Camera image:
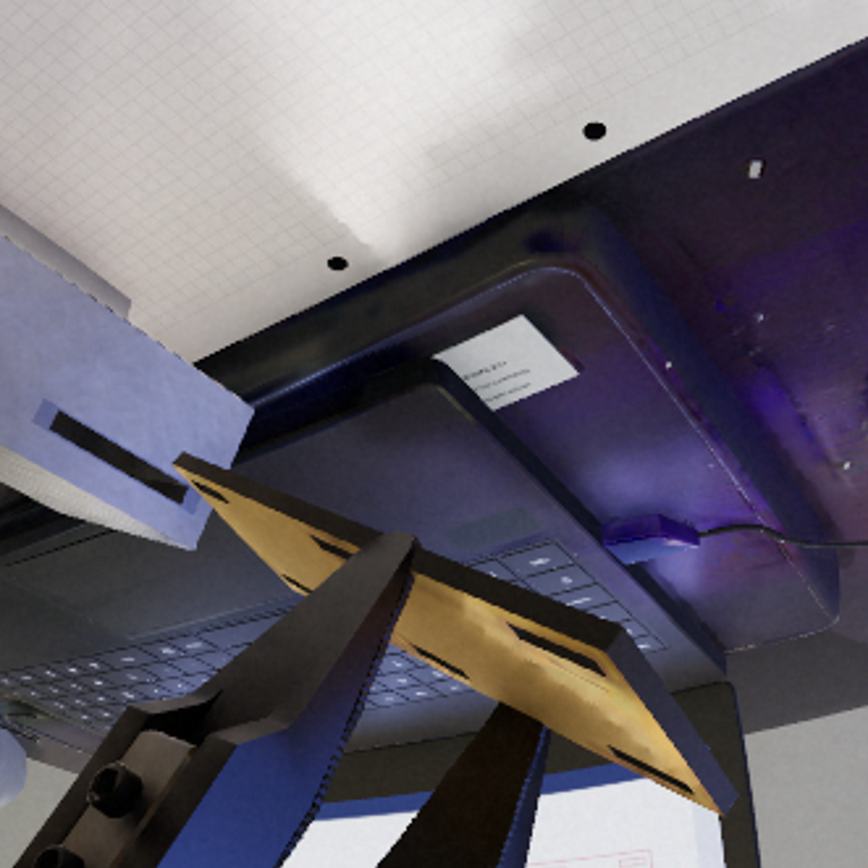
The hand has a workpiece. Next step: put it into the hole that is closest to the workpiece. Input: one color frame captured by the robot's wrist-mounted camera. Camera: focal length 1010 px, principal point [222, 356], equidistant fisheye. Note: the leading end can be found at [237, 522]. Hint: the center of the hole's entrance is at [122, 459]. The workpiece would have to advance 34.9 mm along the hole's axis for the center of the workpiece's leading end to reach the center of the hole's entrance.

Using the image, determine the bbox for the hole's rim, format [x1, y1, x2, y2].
[49, 409, 189, 505]

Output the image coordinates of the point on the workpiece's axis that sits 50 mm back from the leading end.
[393, 599]

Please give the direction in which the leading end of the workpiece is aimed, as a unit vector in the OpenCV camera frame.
[-0.42, -0.07, 0.90]

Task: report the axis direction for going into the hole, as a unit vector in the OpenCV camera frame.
[-0.62, -0.01, 0.79]

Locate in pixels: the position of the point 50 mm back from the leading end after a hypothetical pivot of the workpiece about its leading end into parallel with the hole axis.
[454, 568]

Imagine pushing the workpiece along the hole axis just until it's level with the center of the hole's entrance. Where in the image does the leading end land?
[132, 497]

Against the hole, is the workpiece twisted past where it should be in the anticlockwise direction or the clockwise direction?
clockwise

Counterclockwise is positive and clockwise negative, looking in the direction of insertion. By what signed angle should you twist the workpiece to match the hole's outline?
+16°

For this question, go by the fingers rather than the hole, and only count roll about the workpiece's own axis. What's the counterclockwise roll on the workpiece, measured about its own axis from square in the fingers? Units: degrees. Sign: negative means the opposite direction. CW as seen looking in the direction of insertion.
-1

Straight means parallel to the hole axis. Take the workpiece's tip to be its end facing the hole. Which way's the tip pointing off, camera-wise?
Away from the camera.

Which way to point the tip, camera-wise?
Toward the camera.

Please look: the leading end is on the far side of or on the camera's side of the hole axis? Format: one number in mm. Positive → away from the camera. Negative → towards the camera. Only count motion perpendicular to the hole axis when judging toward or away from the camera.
4.4

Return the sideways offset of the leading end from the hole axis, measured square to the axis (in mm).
8.6 mm
